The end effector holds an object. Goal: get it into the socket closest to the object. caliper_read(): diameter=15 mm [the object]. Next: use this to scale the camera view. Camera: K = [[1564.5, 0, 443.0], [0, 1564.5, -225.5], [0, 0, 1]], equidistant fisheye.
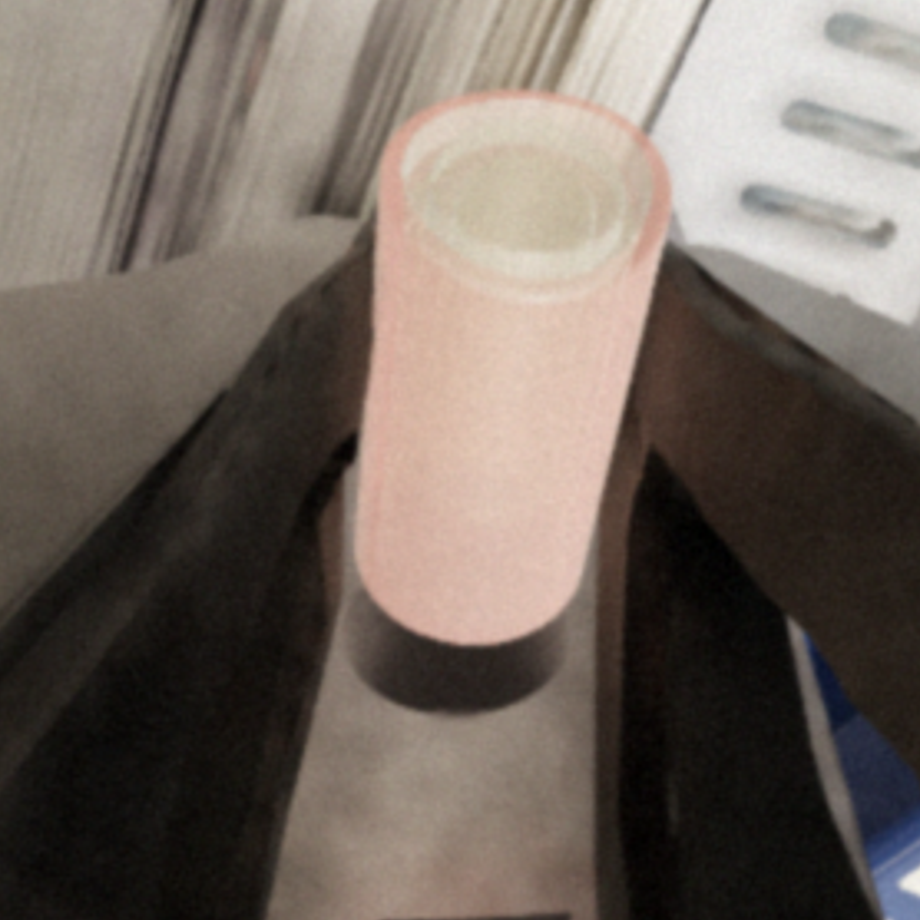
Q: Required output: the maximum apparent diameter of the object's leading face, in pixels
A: 230

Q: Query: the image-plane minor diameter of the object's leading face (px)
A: 187

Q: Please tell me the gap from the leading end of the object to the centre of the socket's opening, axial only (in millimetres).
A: 16

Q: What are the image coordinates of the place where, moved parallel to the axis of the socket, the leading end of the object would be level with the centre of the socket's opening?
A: [471, 693]

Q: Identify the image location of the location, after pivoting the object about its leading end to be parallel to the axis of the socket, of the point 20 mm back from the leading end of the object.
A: [466, 313]

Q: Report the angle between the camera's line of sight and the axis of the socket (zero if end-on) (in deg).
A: 41

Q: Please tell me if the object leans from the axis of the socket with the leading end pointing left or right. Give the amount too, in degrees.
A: 5° left

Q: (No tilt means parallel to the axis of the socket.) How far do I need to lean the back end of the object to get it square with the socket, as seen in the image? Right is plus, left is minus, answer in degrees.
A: -5°

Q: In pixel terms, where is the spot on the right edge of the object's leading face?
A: [583, 549]

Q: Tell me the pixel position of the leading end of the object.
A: [469, 548]

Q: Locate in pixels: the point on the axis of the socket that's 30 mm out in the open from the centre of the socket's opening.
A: [450, 323]

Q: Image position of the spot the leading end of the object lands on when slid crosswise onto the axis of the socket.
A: [453, 482]

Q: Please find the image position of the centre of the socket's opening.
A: [456, 629]

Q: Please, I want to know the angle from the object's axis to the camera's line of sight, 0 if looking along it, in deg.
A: 32

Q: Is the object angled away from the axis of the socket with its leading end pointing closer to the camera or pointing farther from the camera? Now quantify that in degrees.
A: 13° farther

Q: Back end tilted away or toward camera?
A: toward

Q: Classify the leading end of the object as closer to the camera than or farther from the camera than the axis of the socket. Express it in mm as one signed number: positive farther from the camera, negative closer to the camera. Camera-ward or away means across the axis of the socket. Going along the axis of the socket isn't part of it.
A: -6

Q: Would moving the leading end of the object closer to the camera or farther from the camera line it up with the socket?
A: farther

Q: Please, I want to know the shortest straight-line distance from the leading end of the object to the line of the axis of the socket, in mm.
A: 7

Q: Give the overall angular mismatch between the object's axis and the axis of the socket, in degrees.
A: 14
